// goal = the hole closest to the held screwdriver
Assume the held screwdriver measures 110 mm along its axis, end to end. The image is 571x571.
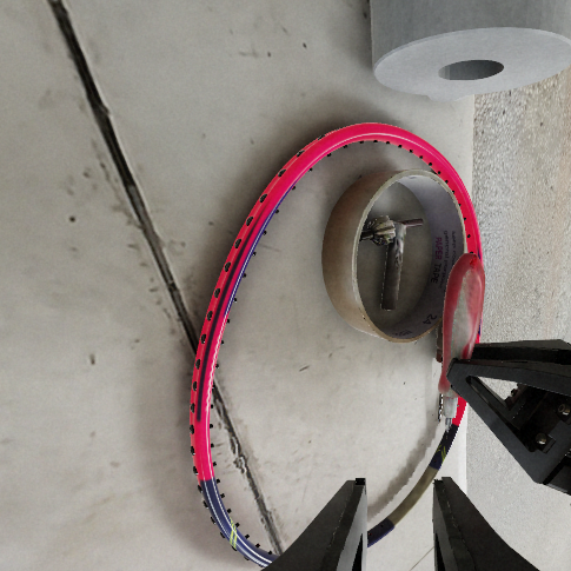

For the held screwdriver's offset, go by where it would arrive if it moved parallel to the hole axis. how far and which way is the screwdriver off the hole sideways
5.0 mm right
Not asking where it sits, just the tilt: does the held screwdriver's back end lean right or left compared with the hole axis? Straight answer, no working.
left
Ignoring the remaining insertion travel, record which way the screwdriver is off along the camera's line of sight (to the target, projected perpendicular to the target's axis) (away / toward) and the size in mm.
Away, 8.3 mm
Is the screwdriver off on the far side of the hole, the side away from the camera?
Yes
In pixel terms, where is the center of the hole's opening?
(470, 71)
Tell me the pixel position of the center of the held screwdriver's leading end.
(470, 253)
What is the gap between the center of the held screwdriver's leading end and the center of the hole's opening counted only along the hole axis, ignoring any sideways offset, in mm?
69.2 mm
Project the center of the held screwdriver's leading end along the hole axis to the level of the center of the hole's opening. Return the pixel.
(482, 76)
